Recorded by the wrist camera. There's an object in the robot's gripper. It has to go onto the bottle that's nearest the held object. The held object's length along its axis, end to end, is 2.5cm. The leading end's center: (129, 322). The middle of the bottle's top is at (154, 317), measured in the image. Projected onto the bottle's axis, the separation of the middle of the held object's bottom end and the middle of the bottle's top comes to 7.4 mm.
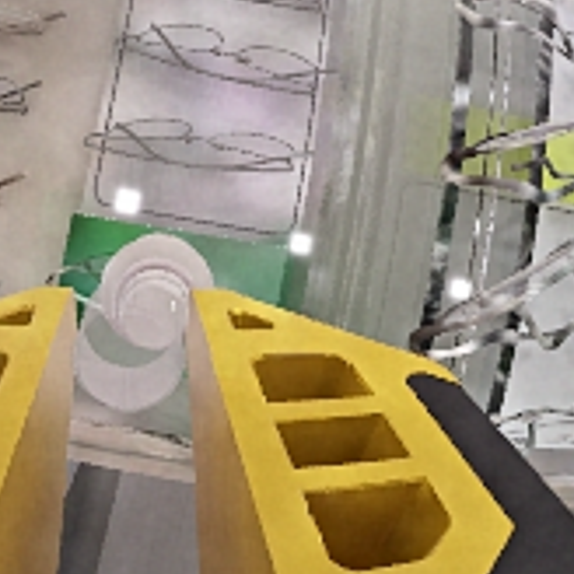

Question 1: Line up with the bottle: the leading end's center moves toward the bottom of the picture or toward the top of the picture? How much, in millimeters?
0 mm

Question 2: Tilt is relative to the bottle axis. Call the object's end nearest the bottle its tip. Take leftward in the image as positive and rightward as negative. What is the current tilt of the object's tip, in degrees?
3°

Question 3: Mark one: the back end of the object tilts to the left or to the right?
right

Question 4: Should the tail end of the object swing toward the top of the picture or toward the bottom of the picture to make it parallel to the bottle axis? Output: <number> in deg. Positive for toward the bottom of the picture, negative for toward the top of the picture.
-5

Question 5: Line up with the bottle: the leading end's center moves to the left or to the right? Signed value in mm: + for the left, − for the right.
-4

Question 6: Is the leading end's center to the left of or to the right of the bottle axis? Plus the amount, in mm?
4 mm left
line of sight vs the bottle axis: 8 deg
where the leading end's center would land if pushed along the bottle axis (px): (132, 317)
